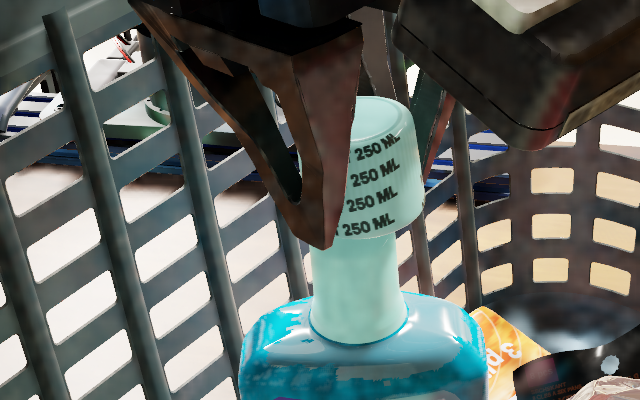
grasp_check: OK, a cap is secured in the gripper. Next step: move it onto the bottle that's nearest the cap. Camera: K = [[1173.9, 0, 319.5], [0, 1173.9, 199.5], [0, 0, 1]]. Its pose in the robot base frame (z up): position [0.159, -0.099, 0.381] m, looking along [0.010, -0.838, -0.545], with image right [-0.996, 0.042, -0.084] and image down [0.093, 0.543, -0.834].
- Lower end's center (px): (365, 209)
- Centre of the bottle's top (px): (351, 230)
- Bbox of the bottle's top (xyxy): [308, 206, 394, 256]
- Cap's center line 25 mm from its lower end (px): (354, 130)
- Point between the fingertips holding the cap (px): (358, 204)
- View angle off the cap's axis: 58°
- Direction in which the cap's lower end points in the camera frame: [0.14, 0.85, 0.51]
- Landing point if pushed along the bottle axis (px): (367, 226)
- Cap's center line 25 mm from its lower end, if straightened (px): (360, 131)
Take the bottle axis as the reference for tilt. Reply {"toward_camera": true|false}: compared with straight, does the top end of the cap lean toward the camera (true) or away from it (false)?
{"toward_camera": false}
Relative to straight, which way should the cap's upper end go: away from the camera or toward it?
Its upper end should go toward the camera.
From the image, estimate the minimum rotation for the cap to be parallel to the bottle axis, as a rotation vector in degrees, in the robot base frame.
[-2, -3, 0]
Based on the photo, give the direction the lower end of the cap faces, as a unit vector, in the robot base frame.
[-0.06, 0.04, -1.00]
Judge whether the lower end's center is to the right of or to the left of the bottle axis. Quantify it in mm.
Right, 4.5 mm
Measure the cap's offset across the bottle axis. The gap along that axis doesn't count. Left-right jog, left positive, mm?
4.5 mm
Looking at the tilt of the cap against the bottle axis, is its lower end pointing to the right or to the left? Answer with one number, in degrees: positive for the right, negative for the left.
+3
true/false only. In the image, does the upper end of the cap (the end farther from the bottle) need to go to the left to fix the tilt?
false
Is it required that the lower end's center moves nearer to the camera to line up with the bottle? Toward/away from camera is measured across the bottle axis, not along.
Yes
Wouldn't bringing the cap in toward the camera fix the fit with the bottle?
Yes
